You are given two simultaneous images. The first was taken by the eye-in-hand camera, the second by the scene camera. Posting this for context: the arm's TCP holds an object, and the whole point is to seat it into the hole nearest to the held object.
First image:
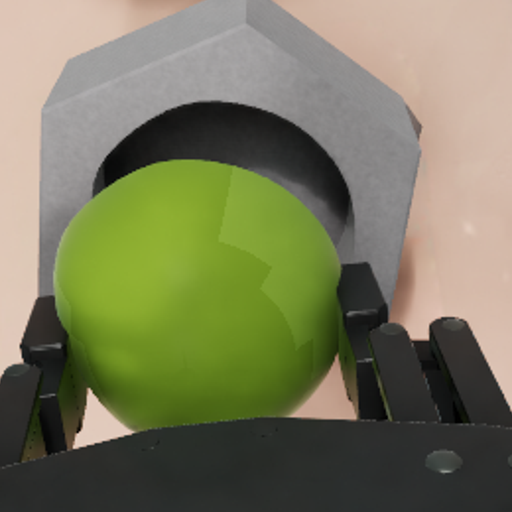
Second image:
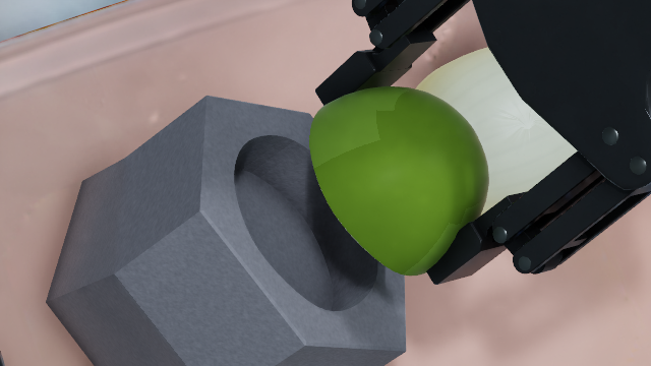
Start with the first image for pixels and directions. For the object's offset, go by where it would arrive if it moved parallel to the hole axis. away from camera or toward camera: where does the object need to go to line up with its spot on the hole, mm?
toward camera, 2.1 mm
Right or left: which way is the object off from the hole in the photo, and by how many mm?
Left, 3.3 mm
